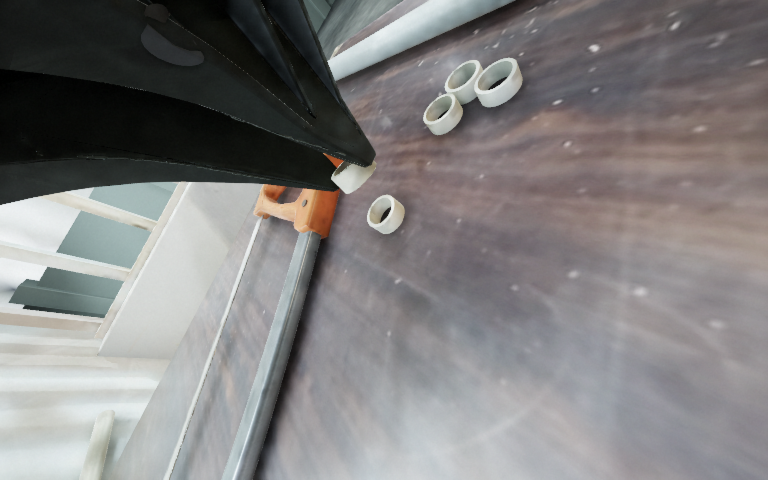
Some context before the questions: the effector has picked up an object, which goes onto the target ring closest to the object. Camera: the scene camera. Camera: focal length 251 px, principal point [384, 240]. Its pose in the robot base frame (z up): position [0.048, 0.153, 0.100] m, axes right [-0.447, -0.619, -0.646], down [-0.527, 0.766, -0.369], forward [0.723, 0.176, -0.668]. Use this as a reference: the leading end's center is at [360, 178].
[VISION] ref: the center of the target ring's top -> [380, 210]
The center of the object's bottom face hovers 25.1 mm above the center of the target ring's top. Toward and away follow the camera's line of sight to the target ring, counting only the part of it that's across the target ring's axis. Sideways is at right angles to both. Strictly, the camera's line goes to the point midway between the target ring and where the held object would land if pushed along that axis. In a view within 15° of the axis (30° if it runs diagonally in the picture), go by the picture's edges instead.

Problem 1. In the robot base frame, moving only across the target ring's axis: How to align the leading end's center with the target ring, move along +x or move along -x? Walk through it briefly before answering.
Move toward the bottom of the picture ≈ 8.0 mm, along [-0.09, 1.00, 0.00]
Move to the far side ≈ 4.7 mm, along [1.00, 0.09, 0.00]
x: 8.0 × -0.09 + 4.7 × 1.0 = 4.0 mm
Answer: +x
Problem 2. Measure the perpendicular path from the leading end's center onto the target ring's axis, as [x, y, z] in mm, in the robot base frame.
[4.0, 8.4, 0.0]
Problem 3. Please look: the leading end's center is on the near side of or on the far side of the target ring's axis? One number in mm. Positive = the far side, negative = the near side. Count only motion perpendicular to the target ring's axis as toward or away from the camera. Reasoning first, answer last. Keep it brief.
Leading end at [360, 178], target ring at [380, 210]
Gap along the axis ≈ 25.1 mm
Pushed straight on, it lands at [392, 202]
Its miss has a component of 5.1 px to the near side
Scale that way ≈ 1.08 px/mm
Offset = 5.1 / 1.08 = 4.7 mm
Answer: -4.7
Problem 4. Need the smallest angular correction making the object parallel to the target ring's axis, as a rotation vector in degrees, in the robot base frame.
[-9, -16, 0]
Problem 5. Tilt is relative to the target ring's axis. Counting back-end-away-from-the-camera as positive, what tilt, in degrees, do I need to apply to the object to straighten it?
-15 degrees
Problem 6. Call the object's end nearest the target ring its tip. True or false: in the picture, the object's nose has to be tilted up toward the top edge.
True
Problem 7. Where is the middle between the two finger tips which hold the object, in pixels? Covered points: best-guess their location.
[350, 181]
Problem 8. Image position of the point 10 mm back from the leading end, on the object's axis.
[346, 163]
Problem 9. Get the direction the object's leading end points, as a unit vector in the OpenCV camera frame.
[0.64, 0.61, 0.46]
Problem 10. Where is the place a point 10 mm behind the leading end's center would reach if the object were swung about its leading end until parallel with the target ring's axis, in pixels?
[345, 167]
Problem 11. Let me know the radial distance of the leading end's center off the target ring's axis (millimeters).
9.3
